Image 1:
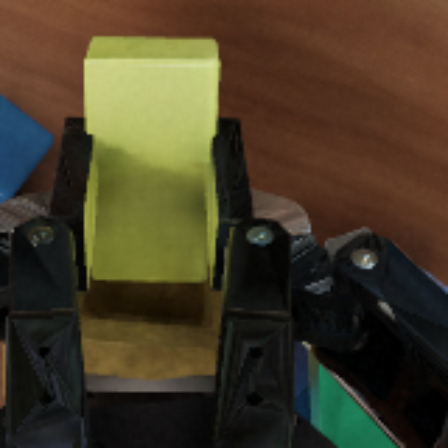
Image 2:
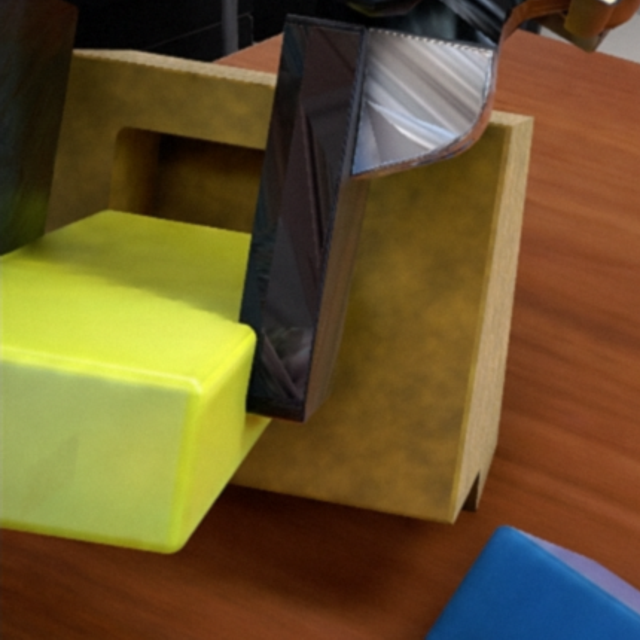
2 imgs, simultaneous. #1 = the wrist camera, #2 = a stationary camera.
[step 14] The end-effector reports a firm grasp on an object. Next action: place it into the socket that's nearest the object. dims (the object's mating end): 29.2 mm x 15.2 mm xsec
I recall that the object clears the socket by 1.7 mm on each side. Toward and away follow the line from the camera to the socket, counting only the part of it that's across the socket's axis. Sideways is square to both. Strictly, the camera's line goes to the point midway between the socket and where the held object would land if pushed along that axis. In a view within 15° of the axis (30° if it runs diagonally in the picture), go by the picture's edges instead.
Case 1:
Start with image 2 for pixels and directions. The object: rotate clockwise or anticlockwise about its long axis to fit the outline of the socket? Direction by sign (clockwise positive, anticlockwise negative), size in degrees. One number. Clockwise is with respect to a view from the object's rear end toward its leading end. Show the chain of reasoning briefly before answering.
Across its leading end, its midline runs from (93, 265) to (326, 304)
Matched to the socket, that would run from (93, 267) to (327, 302)
So it's rolled about 1° clockwise
So: -1

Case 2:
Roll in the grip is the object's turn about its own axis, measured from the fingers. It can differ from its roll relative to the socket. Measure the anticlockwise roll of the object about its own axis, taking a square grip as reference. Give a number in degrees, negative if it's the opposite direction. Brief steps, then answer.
Across its leading end, its midline runs from (93, 265) to (326, 304)
Square in the fingers, that would run from (93, 266) to (326, 304)
So it's rolled about 0°
So: 0

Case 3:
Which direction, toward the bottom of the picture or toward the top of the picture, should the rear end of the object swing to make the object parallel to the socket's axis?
Up

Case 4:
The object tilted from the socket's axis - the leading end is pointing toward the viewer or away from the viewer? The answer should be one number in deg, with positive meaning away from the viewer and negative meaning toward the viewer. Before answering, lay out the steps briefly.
If it were straight, the object would be seen about 23° from end-on
It's seen about 19° from end-on
Its rear end leans 23 - 19 = 4° toward the viewer, so its leading end points away from the viewer
So: 4

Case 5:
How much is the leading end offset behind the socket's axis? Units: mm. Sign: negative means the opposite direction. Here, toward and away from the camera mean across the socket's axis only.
4.3
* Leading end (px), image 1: (150, 265)
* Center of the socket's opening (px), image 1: (148, 299)
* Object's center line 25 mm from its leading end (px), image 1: (151, 183)
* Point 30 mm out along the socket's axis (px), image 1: (162, 201)
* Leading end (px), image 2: (210, 285)
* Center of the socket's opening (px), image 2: (231, 217)
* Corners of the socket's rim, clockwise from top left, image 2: (115, 124), (365, 166), (347, 310), (102, 267)
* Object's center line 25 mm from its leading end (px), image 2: (146, 334)
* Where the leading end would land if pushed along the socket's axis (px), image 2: (224, 278)
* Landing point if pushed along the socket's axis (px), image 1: (148, 279)
